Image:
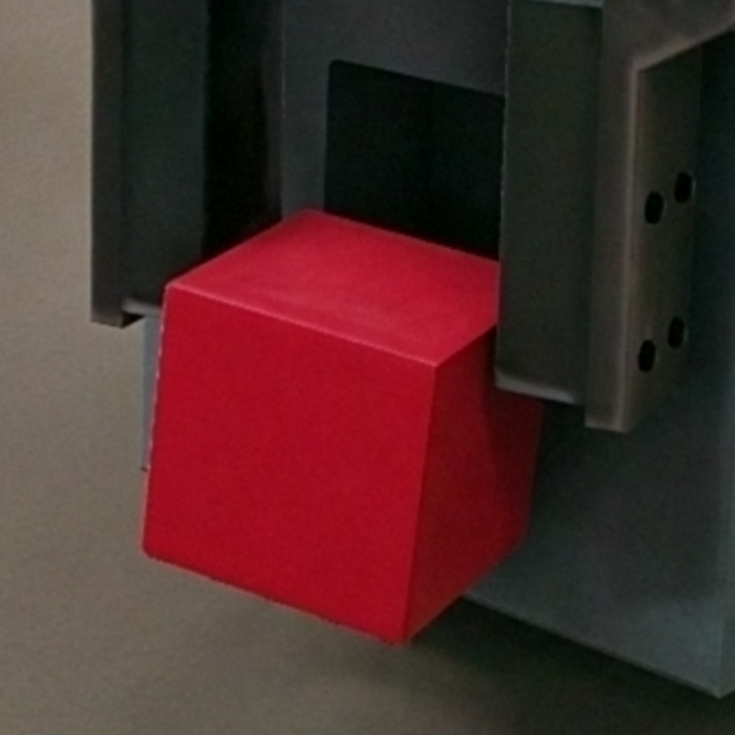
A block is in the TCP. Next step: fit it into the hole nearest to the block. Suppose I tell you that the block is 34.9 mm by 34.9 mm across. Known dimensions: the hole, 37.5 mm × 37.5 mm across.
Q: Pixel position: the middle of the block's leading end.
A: (415,371)
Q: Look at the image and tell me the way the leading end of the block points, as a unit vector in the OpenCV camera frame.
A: [0.52, -0.21, 0.83]
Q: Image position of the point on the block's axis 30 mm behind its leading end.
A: (300,450)
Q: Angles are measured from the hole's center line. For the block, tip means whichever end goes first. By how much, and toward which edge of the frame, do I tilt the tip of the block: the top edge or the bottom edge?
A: 8.9° toward the bottom edge
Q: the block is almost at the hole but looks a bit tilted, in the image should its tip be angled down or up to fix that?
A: its tip should be angled down.
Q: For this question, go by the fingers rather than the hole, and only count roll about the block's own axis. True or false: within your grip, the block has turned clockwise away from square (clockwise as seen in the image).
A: True
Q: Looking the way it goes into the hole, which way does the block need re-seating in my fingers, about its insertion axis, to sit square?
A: Counterclockwise
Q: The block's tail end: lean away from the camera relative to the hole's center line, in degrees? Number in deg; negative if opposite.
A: -13.7
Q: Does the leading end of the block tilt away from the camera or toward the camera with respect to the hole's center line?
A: away
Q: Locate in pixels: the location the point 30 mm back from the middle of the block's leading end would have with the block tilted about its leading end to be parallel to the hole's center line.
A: (242,422)
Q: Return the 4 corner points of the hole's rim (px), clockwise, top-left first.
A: (328,57), (557,108), (541,406), (318,334)
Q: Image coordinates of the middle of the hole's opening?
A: (432,227)
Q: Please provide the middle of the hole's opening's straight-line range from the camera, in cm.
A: 35.4 cm
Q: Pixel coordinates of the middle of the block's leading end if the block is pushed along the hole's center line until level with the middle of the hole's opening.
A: (468,355)
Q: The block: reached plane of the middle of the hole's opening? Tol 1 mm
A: no
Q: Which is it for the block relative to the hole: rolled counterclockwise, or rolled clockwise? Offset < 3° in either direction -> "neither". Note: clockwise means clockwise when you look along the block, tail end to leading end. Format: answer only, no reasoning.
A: clockwise
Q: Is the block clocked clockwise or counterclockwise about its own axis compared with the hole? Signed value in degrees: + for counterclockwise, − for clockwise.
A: -6.3
